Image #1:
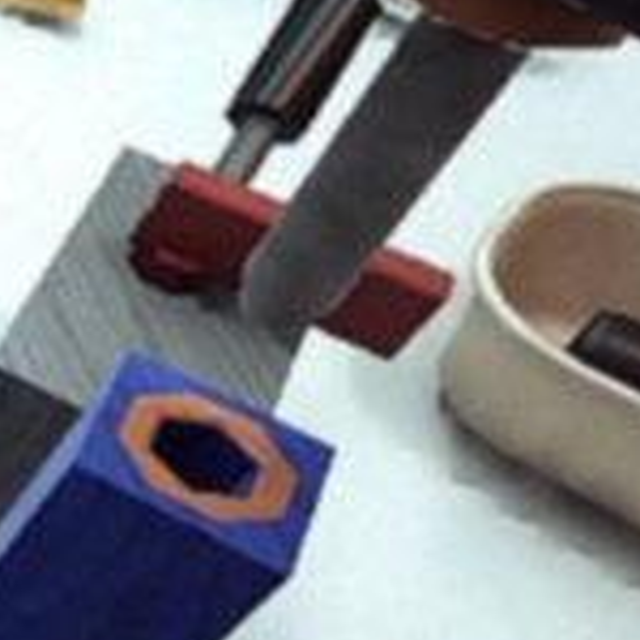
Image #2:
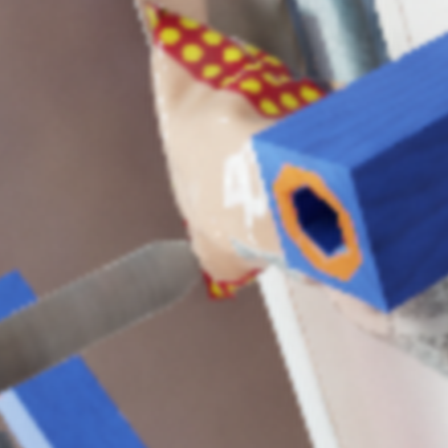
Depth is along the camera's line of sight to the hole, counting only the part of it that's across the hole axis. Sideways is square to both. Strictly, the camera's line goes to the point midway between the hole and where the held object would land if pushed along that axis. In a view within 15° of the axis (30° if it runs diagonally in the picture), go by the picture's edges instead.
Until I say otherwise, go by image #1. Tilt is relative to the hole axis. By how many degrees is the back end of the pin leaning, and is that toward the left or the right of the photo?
3°, toward the left.

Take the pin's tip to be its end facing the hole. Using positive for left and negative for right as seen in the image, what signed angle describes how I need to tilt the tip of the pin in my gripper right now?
3°

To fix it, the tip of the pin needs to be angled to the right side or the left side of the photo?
It needs to be angled to the left side.

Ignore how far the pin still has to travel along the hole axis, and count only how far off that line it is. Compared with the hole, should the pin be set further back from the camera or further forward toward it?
Further forward

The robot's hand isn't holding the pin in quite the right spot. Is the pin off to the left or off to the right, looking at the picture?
It's off to the left.

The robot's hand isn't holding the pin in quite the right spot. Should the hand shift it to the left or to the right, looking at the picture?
It should shift it to the right.

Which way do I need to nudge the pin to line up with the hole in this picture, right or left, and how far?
Right, 5 mm
